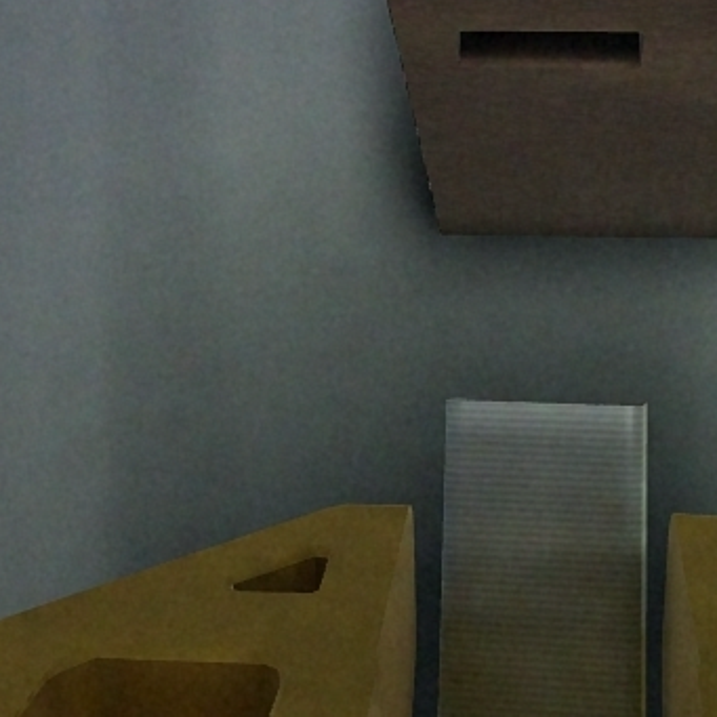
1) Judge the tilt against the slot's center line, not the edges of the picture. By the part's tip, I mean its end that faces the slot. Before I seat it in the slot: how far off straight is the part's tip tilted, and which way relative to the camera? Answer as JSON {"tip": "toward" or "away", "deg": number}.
{"tip": "toward", "deg": 12}
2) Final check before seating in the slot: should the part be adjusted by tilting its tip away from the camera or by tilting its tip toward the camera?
It should be adjusted by tilting its tip 12° away from the camera.
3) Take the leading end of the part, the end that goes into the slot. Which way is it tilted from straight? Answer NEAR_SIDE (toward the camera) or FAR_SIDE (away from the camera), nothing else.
NEAR_SIDE
